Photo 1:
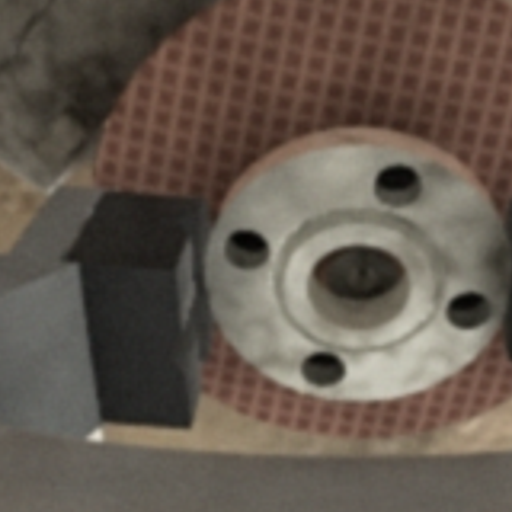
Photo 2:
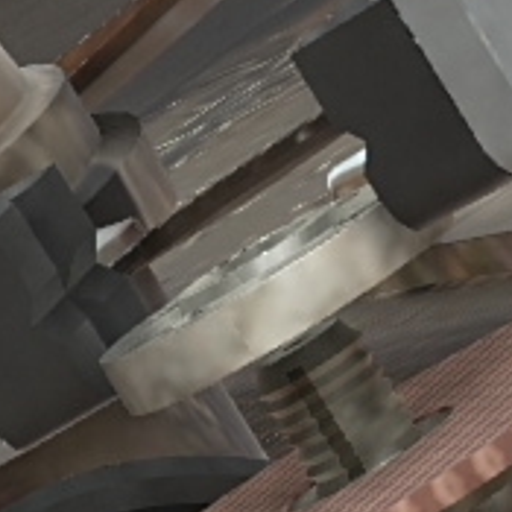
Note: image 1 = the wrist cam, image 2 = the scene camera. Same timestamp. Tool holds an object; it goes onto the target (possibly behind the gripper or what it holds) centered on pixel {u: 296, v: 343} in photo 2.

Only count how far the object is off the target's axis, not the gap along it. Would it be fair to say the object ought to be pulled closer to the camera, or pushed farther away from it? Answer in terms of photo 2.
pulled

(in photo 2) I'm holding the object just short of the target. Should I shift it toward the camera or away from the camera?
I should shift it toward the camera.

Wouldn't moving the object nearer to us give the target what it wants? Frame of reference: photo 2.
Yes

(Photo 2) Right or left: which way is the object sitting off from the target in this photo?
right

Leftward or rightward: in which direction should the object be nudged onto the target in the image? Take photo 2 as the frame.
Leftward

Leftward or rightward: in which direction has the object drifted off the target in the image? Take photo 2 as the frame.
Rightward
